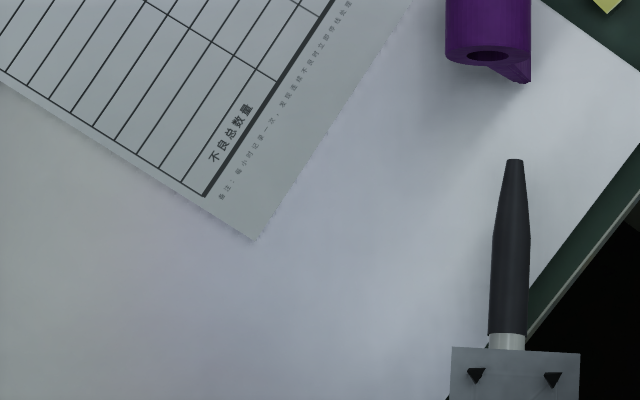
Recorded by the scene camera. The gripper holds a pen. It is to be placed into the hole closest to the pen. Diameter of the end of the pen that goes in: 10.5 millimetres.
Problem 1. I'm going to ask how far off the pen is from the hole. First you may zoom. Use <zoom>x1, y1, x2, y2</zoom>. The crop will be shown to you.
<zoom>320, 30, 640, 350</zoom>
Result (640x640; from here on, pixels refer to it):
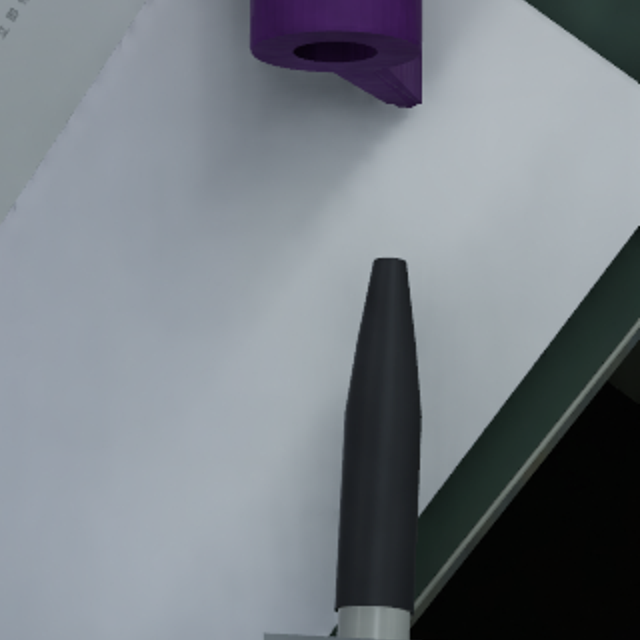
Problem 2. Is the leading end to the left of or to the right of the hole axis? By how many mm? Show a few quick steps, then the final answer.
Leading end at (390, 259), hole at (335, 52)
Gap along the axis ≈ 30.2 mm
Pushed straight in, it lands at (391, 46)
Its miss has a component of 56.2 px to the right
Scale that way ≈ 7.2 px/mm
Offset = 56.2 / 7.2 = 7.8 mm
Answer: right, 7.8 mm
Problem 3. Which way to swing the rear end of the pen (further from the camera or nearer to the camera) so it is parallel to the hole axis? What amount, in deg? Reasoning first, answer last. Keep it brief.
If it were straight, the pen would be seen about 79° from end-on
It's seen about 76° from end-on
Its rear end leans 79 - 76 = 3° nearer to the camera, so its leading end points further from the camera
Answer: further, 3 degrees
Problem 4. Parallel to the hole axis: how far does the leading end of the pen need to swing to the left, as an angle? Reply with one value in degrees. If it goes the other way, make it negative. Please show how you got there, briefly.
Leading end at (390, 259)
30 mm back along its center line: (380, 473)
If it were straight, that would be at (388, 475)
The difference has a component of 8.1 px to the left
At about 7.39 px/mm, that's 8.1 / 7.39 = 1.1 mm
Its rear end leans asin(1.1 / 30) = 2° that way, so its leading end points to the right
Answer: 2
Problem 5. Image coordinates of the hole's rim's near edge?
(335, 41)
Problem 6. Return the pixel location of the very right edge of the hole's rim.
(378, 52)
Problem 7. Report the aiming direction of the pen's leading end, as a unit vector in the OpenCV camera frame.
[0.07, -0.97, 0.22]
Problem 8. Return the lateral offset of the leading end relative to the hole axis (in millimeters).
8.5 mm
